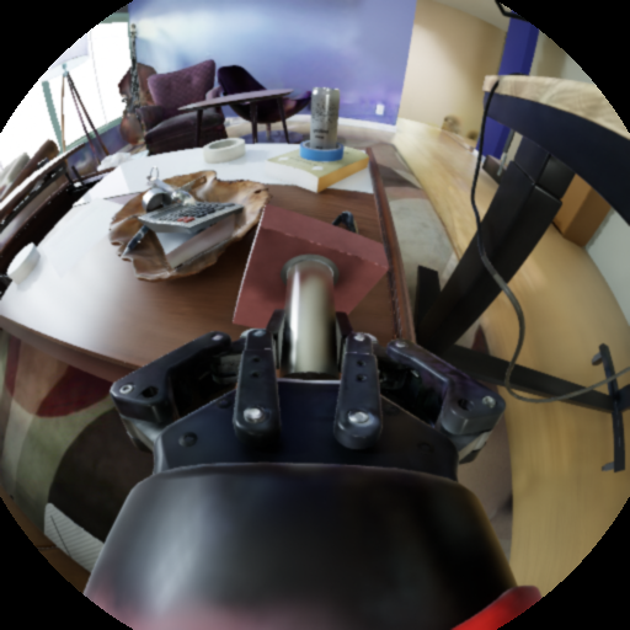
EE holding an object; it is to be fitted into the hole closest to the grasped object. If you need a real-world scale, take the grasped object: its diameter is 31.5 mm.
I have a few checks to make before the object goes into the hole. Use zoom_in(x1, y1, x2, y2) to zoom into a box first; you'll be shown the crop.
zoom_in(160, 240, 370, 450)
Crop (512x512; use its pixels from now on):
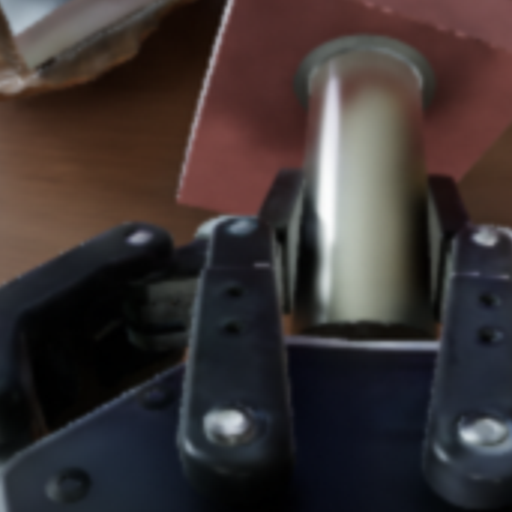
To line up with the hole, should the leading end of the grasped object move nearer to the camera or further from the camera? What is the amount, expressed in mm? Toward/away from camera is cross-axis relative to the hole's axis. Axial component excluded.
0 mm
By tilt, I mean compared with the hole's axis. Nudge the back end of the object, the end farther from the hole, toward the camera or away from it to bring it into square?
Away from it
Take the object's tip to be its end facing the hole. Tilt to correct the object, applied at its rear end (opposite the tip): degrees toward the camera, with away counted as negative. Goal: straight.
-2°
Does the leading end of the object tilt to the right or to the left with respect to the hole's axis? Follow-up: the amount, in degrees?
0°
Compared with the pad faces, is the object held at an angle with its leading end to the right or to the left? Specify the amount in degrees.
1° left
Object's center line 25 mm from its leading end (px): (365, 159)
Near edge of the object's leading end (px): (365, 50)
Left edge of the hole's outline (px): (308, 88)
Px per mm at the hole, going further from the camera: 2.4
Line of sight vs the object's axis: 44°
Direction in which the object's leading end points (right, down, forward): [-0.01, -0.80, 0.60]
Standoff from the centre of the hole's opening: 2 mm
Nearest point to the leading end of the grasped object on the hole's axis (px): (364, 92)
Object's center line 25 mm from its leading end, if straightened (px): (365, 161)
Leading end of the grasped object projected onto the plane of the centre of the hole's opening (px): (365, 87)
